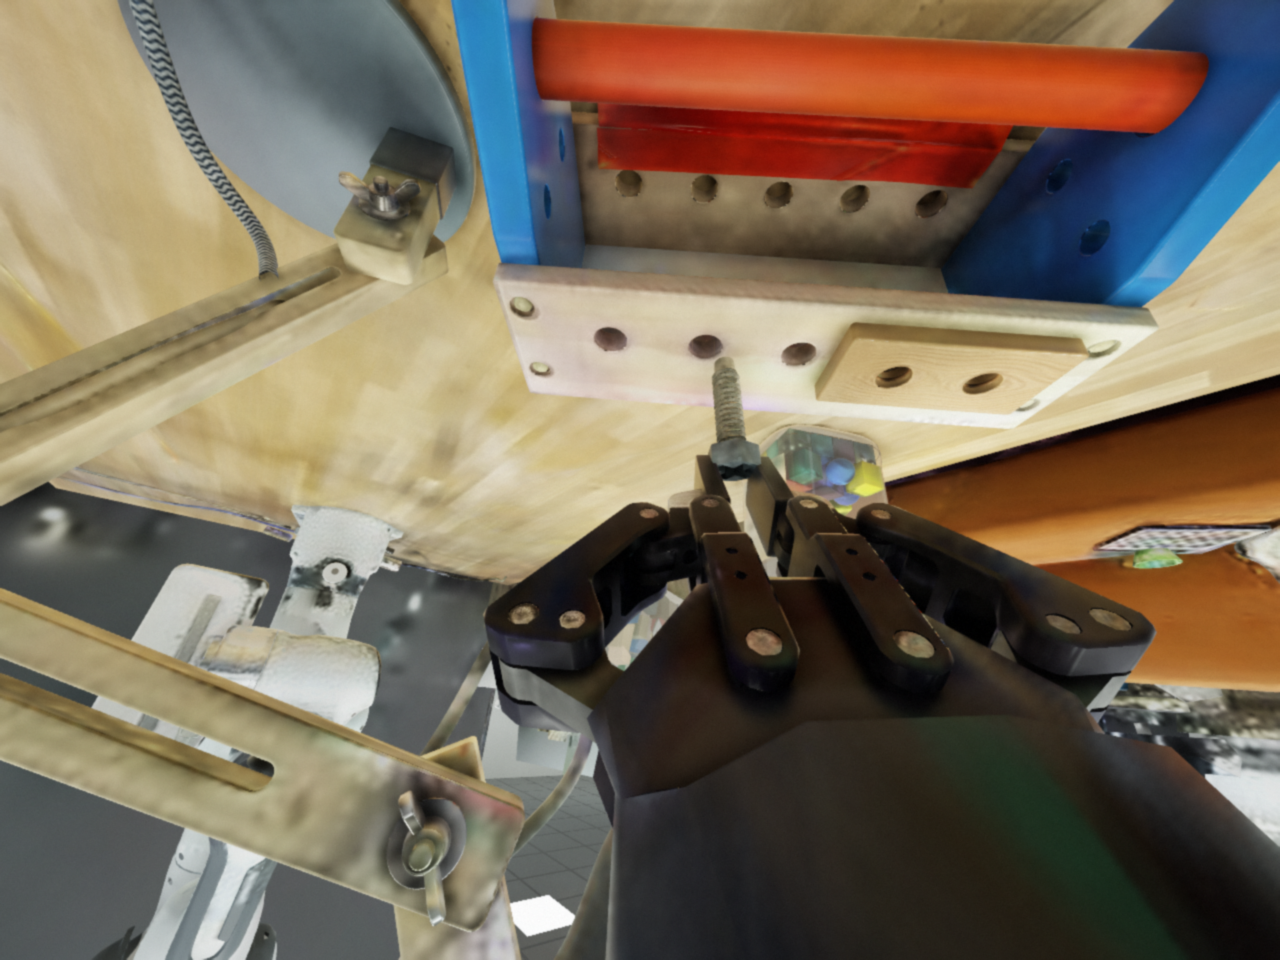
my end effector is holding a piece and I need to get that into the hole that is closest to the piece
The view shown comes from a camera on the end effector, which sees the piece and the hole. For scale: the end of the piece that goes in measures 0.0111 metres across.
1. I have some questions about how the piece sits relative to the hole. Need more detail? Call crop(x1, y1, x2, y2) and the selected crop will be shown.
crop(670, 300, 810, 440)
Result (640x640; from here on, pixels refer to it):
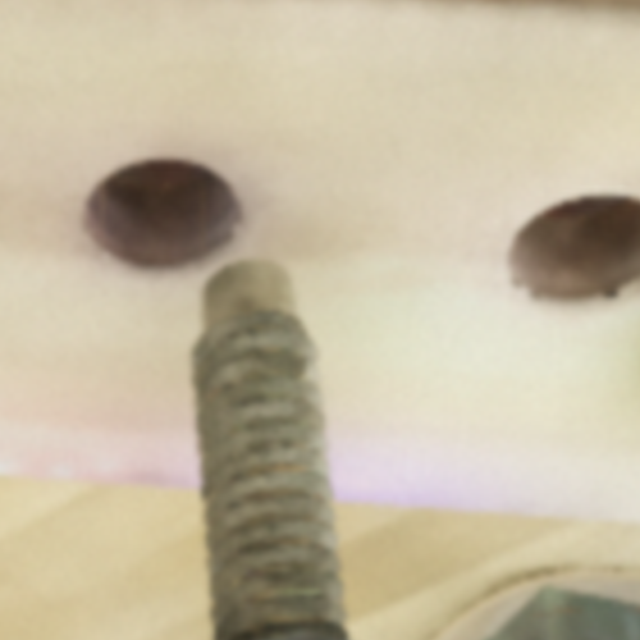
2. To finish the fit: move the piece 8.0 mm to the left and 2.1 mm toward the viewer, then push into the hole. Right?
No. Tilt the piece's rear end 4° to the left and 3° toward the viewer, pivoting on its leading end. Then make that move, and push it straight in.
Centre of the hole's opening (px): (160, 216)
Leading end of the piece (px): (247, 285)
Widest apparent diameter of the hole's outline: 153 px
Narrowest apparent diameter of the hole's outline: 106 px
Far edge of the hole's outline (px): (161, 269)
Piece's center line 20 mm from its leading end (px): (263, 468)
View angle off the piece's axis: 52°
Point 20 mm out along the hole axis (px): (157, 388)
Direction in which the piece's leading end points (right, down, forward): [0.00, -0.92, 0.40]
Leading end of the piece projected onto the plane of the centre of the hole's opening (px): (246, 228)
